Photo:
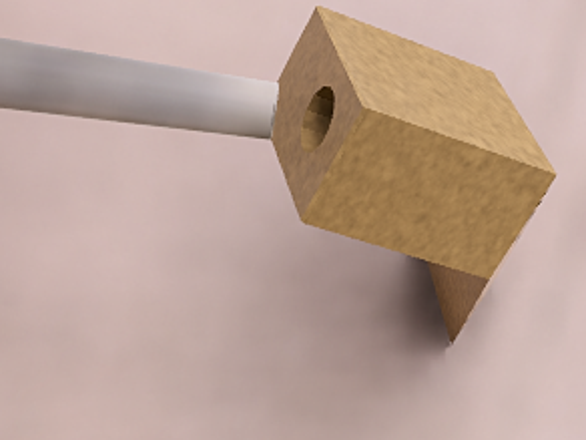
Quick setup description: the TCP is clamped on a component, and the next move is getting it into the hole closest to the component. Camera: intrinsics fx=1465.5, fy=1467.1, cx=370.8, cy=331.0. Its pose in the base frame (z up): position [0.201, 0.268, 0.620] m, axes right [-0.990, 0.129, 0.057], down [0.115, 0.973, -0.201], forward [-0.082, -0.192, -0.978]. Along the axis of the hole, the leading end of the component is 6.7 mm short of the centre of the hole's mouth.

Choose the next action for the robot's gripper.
Swing the component's back end 11 degrees toward the top of the picture and 25 degrees toward the viewer, pivoting on its leading end. Shift the component 1 mm toward the top of the picture. Then slide it straight in.
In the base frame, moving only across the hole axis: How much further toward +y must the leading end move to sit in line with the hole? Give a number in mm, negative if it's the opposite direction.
-1
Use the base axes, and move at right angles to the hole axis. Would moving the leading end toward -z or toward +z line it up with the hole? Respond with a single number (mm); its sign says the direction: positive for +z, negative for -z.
0
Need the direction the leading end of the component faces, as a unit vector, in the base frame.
[-0.97, 0.26, 0.01]
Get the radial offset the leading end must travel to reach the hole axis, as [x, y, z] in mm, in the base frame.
[-0.3, -1.0, 0.0]
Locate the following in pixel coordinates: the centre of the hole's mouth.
(317, 119)
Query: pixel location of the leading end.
(274, 111)
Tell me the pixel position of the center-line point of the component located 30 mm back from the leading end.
(57, 81)
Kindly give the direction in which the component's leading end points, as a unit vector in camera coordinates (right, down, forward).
[0.99, 0.13, 0.02]
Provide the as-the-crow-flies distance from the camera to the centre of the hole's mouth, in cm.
20.7 cm
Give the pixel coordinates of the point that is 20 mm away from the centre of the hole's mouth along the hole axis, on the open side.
(186, 74)
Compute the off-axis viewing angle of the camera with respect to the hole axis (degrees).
67 degrees
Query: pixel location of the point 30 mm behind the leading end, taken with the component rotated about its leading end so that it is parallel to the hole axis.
(66, 41)
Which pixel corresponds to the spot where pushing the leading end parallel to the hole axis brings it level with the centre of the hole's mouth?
(316, 126)
